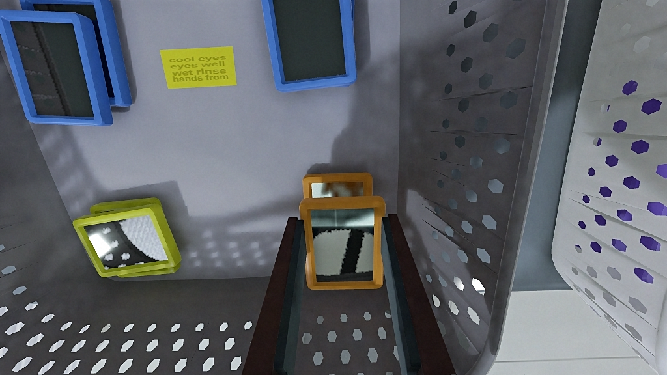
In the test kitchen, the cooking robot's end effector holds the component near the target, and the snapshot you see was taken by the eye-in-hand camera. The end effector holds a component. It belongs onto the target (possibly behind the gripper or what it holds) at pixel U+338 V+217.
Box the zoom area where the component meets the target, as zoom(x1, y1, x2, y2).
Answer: zoom(230, 150, 410, 330)
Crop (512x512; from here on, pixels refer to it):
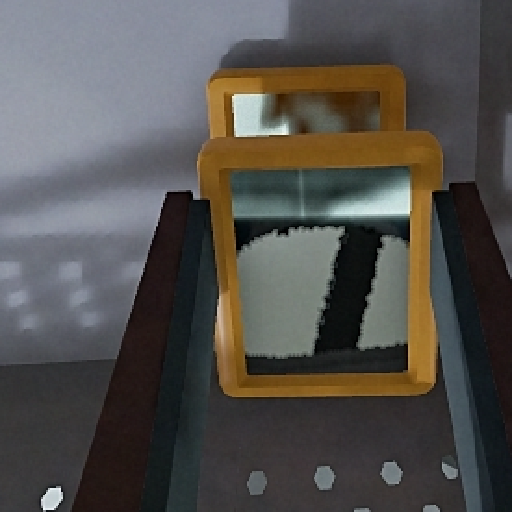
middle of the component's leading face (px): (322, 260)
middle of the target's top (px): (309, 191)
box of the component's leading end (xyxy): [200, 127, 437, 374]
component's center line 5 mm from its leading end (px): (323, 275)
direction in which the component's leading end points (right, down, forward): [0.03, -0.34, 0.94]
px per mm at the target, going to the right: 4.6
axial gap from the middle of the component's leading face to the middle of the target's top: 20.8 mm
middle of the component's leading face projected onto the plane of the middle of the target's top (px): (320, 213)

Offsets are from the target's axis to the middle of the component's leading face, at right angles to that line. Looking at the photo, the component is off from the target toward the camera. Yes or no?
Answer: No

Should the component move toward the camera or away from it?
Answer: toward

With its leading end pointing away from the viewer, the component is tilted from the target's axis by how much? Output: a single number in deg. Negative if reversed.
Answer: -4

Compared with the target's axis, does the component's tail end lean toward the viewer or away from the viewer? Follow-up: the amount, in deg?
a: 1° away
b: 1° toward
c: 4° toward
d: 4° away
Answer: d

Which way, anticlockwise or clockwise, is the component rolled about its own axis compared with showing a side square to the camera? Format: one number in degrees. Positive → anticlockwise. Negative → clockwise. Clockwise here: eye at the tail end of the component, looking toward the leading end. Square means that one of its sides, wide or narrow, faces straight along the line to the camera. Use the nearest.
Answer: 1

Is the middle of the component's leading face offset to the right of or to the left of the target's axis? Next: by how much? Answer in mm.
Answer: right, 2.1 mm

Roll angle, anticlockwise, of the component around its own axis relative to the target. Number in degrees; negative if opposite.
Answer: 0
